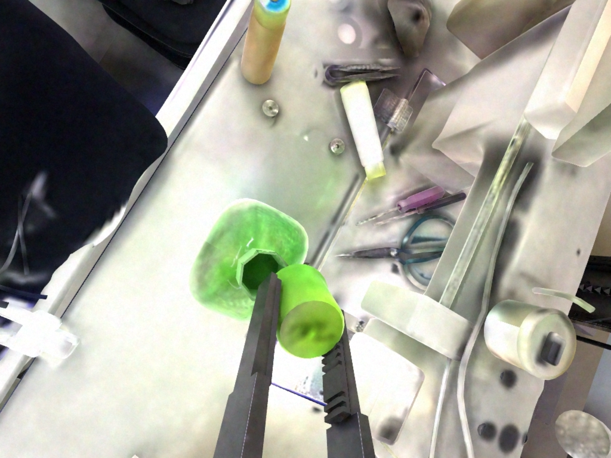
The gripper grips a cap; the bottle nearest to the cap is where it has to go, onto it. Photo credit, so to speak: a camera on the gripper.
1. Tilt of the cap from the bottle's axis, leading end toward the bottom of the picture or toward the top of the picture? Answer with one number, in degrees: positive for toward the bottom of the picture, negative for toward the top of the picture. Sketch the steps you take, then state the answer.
Leading end at (296, 293)
30 mm back along its center line: (309, 322)
If it were straight, that would be at (313, 307)
The difference has a component of 15.1 px toward the bottom of the picture
At about 2.11 px/mm, that's 15.1 / 2.11 = 7.2 mm
Its tail end leans asin(7.2 / 30) = 14° that way, so its leading end points toward the top of the picture
Answer: -14

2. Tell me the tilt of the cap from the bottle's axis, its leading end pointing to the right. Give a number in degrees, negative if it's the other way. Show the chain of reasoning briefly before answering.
Leading end at (296, 293)
30 mm back along its center line: (309, 322)
If it were straight, that would be at (313, 307)
The difference has a component of 2.6 px to the left
At about 2.01 px/mm, that's 2.6 / 2.01 = 1.3 mm
Its tail end leans asin(1.3 / 30) = 2° that way, so its leading end points to the right
Answer: 2

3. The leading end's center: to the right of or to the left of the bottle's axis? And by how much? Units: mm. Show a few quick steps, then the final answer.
Leading end at (296, 293), bottle at (265, 276)
Gap along the axis ≈ 6.4 mm
Pushed straight on, it lands at (293, 291)
Its miss has a component of 28.2 px to the right
Scale that way ≈ 1.69 px/mm
Offset = 28.2 / 1.69 = 16.7 mm
Answer: right, 16.7 mm

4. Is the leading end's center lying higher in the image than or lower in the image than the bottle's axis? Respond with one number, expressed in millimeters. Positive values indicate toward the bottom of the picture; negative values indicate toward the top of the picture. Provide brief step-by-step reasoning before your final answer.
Leading end at (296, 293), bottle at (265, 276)
Gap along the axis ≈ 6.4 mm
Pushed straight on, it lands at (293, 291)
Its miss has a component of 16.8 px toward the bottom of the picture
Scale that way ≈ 1.71 px/mm
Offset = 16.8 / 1.71 = 9.8 mm
Answer: 9.8

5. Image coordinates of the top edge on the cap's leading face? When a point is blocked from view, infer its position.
(298, 263)

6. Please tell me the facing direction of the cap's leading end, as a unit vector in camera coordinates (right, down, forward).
[-0.24, -0.24, 0.94]

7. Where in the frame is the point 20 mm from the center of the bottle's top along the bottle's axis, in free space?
(271, 282)
